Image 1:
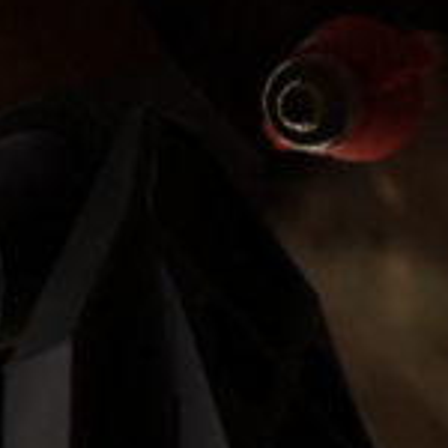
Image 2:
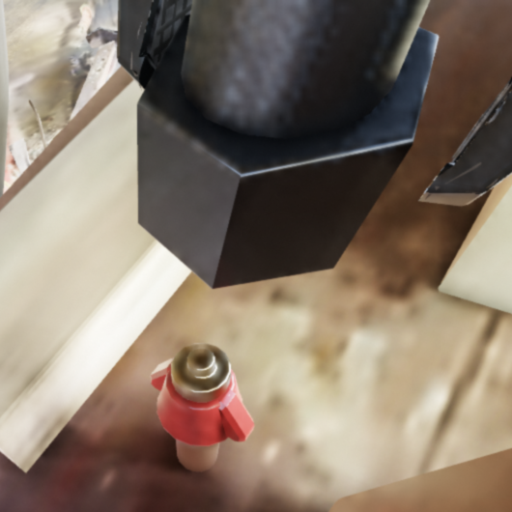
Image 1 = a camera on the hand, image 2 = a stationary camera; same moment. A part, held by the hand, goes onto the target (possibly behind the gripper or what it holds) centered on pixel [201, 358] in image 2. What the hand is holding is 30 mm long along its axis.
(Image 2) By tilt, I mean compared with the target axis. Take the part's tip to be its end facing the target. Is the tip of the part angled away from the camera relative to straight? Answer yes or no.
yes

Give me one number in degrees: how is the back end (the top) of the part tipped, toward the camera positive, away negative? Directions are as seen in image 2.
+5°

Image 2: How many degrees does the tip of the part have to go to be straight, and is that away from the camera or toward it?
5°, toward the camera

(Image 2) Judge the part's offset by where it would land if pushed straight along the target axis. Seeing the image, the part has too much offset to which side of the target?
The right

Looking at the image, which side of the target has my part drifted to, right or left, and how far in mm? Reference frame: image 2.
Right, 4.0 mm

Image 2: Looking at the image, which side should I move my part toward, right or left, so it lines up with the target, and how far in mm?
Left, 4.0 mm

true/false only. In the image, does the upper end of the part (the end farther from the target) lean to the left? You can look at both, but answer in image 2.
false

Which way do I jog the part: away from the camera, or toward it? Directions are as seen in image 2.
toward

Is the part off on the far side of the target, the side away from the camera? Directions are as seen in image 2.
Yes
